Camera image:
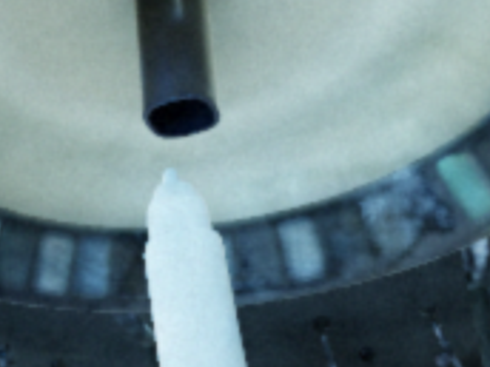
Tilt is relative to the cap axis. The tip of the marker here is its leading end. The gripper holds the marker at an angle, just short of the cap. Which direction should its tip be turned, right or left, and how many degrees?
Right, 3 degrees
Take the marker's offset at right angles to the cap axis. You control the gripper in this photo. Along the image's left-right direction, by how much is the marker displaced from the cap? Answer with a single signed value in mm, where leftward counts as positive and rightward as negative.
+4.1 mm
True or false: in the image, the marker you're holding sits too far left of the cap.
True
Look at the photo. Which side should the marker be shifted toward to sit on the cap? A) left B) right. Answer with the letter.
B
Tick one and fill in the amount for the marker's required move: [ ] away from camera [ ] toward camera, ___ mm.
Toward camera, 10.8 mm
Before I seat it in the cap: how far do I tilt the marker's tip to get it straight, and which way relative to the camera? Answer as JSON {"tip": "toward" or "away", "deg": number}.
{"tip": "toward", "deg": 12}
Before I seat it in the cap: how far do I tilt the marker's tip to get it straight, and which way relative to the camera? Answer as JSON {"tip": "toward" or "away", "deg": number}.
{"tip": "toward", "deg": 12}
